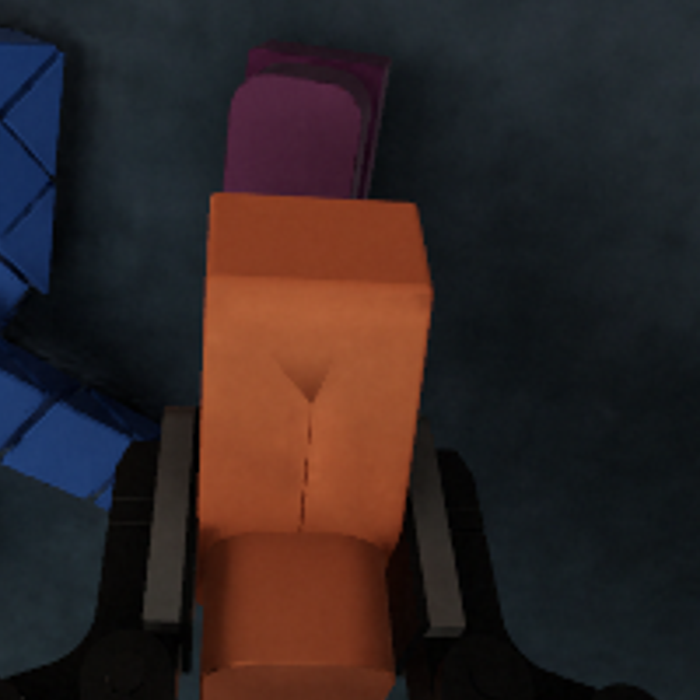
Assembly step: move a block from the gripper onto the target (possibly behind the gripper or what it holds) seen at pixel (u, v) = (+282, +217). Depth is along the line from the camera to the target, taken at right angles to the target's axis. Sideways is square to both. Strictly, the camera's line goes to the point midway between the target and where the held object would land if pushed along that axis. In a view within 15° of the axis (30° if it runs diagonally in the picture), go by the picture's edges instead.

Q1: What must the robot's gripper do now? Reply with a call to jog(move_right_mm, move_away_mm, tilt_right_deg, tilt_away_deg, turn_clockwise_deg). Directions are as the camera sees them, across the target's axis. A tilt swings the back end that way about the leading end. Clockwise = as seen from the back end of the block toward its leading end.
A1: jog(-12.7, -2.6, -21, -18, 0)
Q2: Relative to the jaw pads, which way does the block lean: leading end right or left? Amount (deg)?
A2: 0 degrees
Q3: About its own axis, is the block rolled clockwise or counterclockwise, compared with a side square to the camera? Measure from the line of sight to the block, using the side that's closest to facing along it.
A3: Clockwise
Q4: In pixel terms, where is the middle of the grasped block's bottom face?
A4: [294, 332]
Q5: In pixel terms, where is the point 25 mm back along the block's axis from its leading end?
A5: [298, 454]
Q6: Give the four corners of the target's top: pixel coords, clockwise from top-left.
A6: [231, 67], [370, 87], [327, 351], [208, 327]
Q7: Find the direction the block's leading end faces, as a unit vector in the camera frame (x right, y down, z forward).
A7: [0.00, -0.76, 0.65]
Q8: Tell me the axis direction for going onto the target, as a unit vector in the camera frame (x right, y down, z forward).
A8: [0.21, -0.41, 0.89]
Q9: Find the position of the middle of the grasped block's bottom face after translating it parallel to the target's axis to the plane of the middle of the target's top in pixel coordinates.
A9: [328, 254]
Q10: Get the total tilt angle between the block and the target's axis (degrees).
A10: 27
